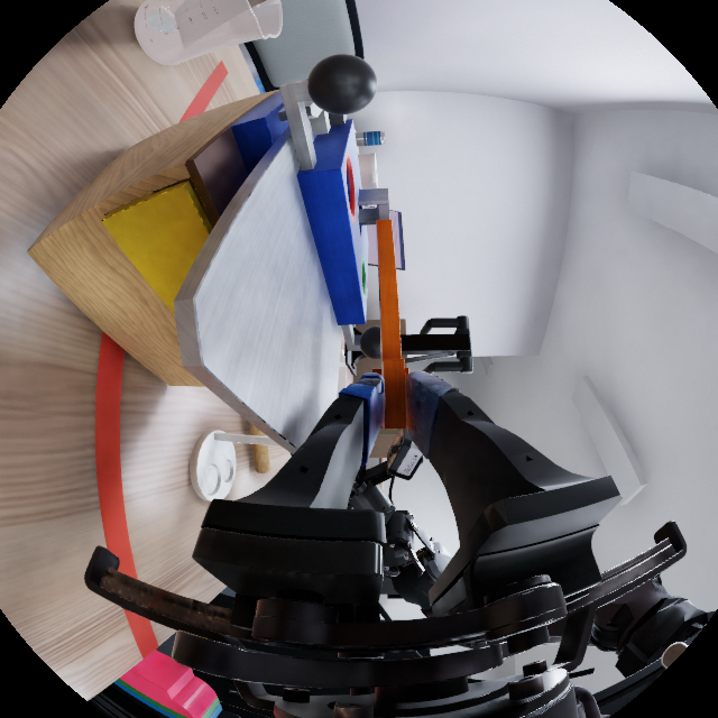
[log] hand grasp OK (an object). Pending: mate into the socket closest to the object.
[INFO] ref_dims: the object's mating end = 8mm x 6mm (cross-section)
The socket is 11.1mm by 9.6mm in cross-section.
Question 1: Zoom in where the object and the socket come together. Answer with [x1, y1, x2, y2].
[340, 160, 460, 280]
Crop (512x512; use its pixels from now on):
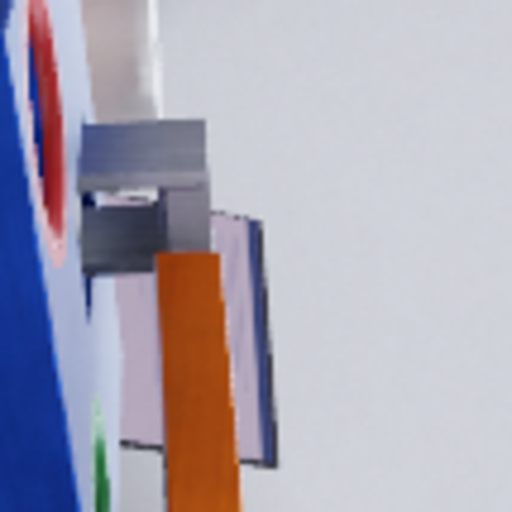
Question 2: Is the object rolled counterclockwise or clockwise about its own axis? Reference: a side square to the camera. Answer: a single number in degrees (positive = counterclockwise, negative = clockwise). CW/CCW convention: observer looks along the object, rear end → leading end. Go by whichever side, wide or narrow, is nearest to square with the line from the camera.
-4
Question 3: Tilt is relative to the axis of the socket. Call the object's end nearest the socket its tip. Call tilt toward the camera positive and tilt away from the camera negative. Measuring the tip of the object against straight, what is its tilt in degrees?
+18°
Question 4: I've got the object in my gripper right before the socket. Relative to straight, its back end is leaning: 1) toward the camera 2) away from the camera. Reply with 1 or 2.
2
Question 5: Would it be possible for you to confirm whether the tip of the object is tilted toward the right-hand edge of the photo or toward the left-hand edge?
It is tilted toward the left-hand edge.
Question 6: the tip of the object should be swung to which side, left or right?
right
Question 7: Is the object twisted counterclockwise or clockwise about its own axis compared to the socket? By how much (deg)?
clockwise, 4°
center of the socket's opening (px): (116, 225)
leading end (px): (187, 261)
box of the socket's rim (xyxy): [66, 190, 163, 259]
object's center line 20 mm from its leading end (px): (195, 394)
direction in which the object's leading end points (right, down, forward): [-0.01, -0.98, 0.21]
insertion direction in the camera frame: [0.04, -0.87, 0.50]
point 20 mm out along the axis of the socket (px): (112, 316)
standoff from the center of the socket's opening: 0.52 cm
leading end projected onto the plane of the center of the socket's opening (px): (186, 239)
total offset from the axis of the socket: 0.91 cm
